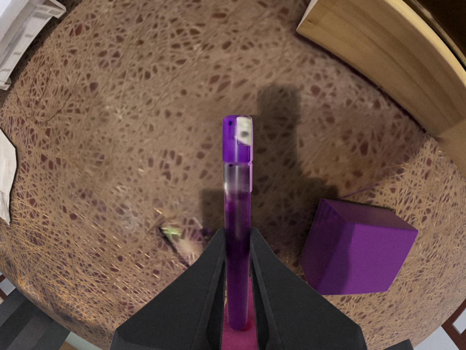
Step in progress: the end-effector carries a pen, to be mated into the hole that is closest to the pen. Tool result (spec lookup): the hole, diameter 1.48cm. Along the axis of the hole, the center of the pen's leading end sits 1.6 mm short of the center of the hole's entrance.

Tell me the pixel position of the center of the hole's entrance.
(242, 323)

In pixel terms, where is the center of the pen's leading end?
(237, 324)

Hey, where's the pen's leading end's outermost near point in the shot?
(236, 330)

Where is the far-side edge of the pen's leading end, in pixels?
(238, 318)

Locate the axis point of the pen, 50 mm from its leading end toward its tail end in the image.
(237, 270)

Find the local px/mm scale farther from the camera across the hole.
1.0

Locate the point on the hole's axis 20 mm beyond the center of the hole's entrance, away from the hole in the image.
(245, 306)

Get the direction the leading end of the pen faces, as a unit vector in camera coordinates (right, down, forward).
[0.01, 0.98, 0.20]

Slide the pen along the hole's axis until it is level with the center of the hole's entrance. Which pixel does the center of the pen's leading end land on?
(237, 325)

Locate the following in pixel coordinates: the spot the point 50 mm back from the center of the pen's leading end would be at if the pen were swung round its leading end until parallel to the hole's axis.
(244, 273)

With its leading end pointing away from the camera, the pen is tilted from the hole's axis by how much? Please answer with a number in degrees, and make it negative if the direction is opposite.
-1.9

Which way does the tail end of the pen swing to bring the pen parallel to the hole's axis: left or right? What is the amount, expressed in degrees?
Right, 4.5 deg
